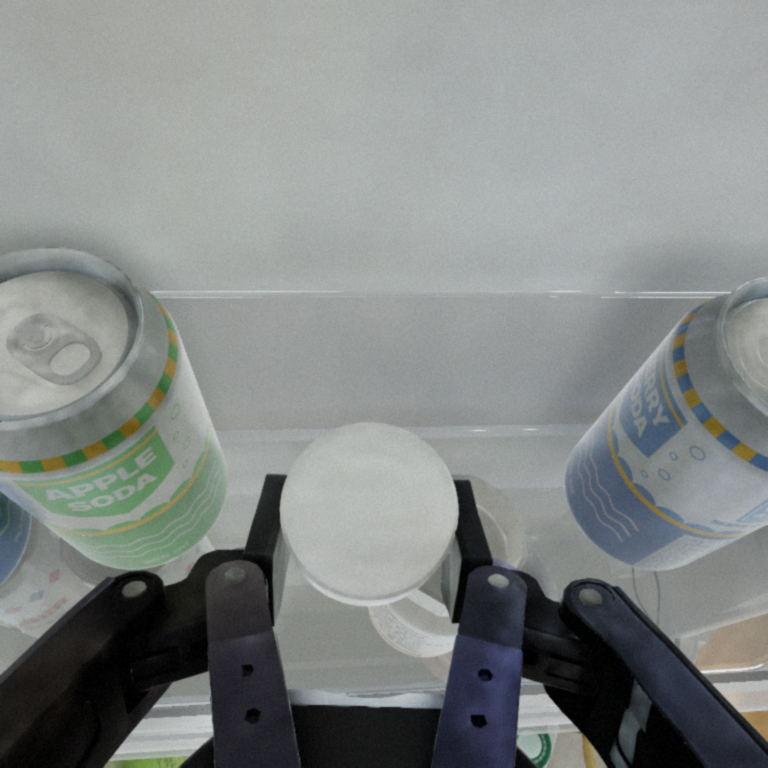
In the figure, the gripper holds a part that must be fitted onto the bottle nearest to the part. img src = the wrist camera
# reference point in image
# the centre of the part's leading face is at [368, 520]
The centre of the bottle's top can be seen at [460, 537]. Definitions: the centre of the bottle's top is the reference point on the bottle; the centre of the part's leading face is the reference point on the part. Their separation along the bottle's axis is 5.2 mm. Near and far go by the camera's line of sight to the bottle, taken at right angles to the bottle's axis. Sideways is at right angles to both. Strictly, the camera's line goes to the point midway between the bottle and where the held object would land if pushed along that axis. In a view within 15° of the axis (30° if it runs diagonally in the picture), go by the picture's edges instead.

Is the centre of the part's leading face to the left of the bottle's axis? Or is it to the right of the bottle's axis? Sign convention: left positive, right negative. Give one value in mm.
25.1
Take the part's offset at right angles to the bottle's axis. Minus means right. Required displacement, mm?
-25.1 mm
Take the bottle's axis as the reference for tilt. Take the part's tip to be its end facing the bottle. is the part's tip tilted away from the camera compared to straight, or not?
yes
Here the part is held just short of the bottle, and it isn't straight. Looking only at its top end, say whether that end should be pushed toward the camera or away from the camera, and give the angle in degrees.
Away from the camera, 8°
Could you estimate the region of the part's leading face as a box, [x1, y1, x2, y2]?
[286, 442, 449, 606]
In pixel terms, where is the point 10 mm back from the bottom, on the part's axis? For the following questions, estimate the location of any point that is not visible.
[369, 512]
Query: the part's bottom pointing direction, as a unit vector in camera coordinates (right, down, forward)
[-0.05, 0.39, 0.92]
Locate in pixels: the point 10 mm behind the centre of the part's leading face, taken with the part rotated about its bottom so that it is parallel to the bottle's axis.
[370, 507]
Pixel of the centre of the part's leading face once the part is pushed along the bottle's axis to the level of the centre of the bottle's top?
[366, 525]
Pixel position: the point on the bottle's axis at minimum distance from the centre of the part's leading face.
[464, 531]
